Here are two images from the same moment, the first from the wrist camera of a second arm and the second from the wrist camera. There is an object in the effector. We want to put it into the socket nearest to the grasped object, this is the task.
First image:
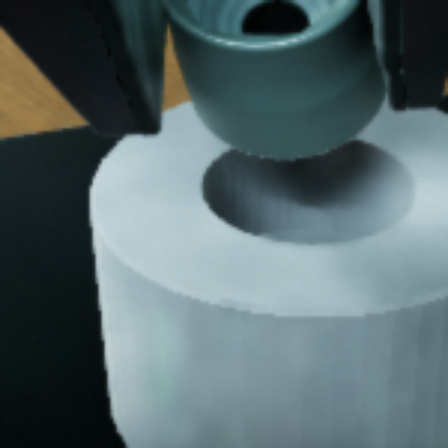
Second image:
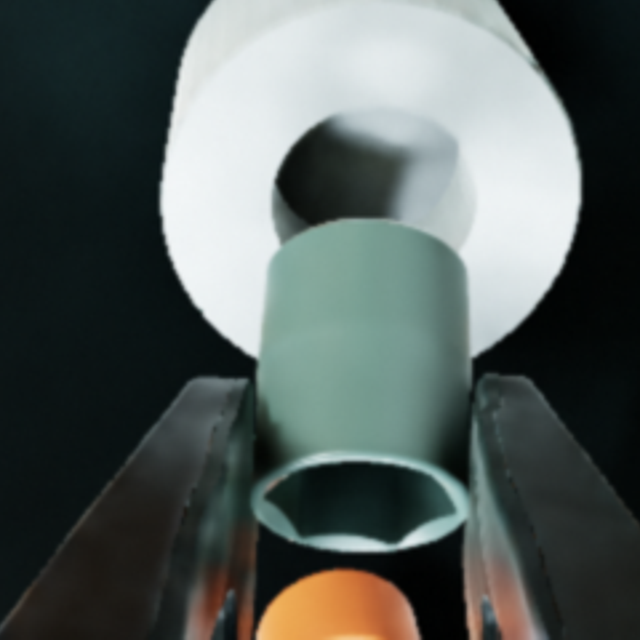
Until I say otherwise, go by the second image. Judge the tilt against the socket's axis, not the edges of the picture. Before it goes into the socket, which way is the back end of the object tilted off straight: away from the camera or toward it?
The back end is tilted 29° away from the camera.
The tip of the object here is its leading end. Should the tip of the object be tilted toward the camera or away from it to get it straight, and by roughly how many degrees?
Away from the camera, 29°
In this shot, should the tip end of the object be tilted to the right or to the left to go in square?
It should be tilted to the left.
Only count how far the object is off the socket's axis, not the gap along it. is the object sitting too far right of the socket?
no
